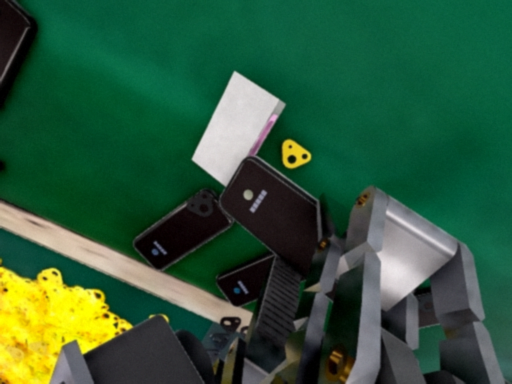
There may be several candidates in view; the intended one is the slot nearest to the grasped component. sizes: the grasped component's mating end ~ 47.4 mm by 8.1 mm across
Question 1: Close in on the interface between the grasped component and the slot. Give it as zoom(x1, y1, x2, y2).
zoom(140, 80, 320, 260)
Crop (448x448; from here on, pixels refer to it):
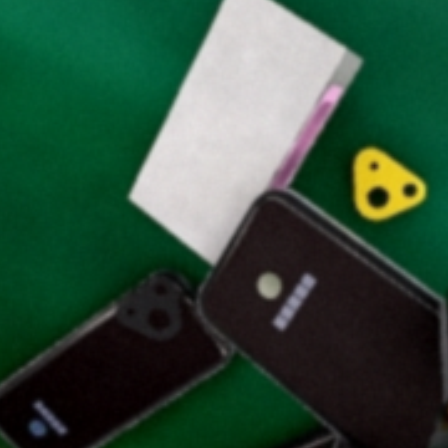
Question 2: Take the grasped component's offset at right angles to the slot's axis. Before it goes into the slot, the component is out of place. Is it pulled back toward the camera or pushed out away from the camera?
Pulled back
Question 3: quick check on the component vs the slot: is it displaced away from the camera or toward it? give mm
toward the camera, 6 mm
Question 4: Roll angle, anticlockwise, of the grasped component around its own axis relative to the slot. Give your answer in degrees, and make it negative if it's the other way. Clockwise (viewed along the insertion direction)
-3
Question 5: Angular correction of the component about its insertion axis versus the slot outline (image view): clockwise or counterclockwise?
counterclockwise
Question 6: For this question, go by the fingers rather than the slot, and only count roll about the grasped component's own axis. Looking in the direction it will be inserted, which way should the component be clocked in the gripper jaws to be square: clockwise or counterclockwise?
Counterclockwise
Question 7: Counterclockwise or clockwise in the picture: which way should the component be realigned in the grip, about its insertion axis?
counterclockwise
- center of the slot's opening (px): (285, 174)
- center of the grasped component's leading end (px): (229, 245)
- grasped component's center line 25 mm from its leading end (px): (294, 296)
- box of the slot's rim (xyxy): [239, 99, 333, 241]
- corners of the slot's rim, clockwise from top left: (322, 99), (333, 103), (253, 238), (239, 241)
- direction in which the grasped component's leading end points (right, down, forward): [-0.77, -0.59, 0.24]
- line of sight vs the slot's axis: 71 deg
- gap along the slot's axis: 1 mm
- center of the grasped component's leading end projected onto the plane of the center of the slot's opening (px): (226, 242)
